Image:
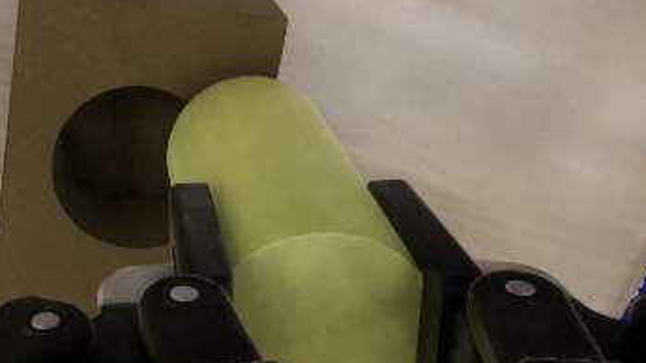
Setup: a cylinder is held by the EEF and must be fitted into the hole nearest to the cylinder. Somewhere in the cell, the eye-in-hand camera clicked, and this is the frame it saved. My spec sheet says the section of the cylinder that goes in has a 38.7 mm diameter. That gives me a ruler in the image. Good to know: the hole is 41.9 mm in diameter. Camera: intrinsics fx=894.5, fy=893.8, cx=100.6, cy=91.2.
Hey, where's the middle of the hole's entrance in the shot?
(137, 169)
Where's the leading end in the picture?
(247, 154)
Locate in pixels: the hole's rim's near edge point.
(120, 87)
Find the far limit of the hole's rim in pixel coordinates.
(153, 247)
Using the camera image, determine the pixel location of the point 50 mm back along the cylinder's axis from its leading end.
(285, 260)
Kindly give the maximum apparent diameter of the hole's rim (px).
172 px
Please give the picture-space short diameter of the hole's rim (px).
161 px
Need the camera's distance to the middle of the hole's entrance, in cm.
21.5 cm
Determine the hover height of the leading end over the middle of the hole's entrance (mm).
3.3 mm
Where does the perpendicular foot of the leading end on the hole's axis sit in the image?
(137, 175)
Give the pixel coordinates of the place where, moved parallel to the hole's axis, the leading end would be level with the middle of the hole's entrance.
(245, 149)
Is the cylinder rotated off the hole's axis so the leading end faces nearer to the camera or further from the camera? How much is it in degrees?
Nearer, 1°
